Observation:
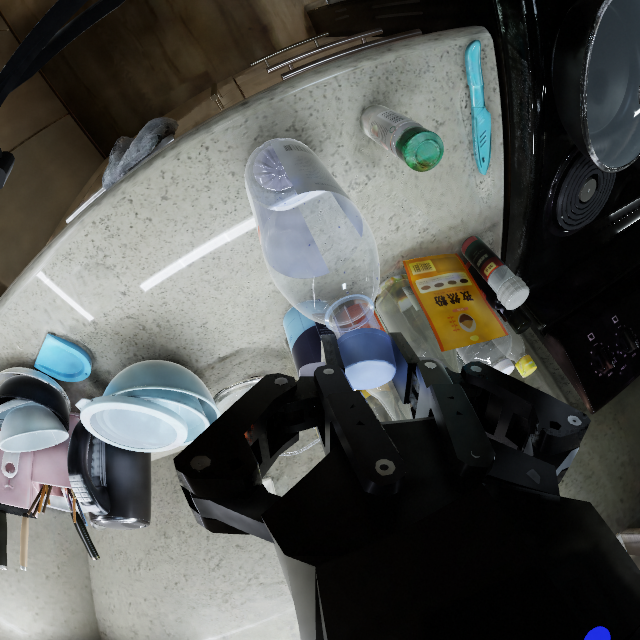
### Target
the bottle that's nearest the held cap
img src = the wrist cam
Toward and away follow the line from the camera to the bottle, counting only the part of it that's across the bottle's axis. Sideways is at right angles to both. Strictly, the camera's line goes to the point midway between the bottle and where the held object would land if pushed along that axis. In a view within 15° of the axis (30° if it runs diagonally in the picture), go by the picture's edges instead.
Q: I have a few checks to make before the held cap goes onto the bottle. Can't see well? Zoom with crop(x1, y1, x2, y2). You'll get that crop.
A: crop(310, 280, 410, 380)
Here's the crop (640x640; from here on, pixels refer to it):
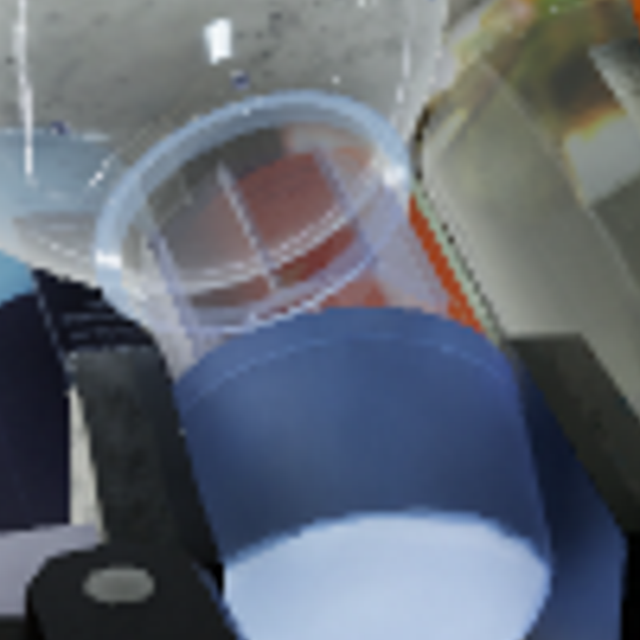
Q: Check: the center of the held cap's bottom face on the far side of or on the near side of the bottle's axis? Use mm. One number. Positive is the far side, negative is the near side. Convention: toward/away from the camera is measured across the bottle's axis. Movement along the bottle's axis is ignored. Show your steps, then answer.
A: Leading end at (336, 420), bottle at (321, 363)
Gap along the axis ≈ 9.7 mm
Pushed straight on, it lands at (296, 331)
Its miss has a component of 39.5 px to the near side
Scale that way ≈ 6.7 px/mm
Offset = 39.5 / 6.7 = 5.9 mm
So: -5.9
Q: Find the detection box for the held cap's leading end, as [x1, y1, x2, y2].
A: [152, 303, 517, 521]
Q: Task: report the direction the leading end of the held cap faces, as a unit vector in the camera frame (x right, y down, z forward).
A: [-0.05, -0.76, 0.65]
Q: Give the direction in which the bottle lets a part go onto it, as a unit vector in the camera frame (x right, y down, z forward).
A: [-0.27, -0.72, 0.64]
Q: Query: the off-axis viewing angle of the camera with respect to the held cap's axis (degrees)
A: 55°
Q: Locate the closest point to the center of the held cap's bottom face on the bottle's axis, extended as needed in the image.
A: (360, 451)
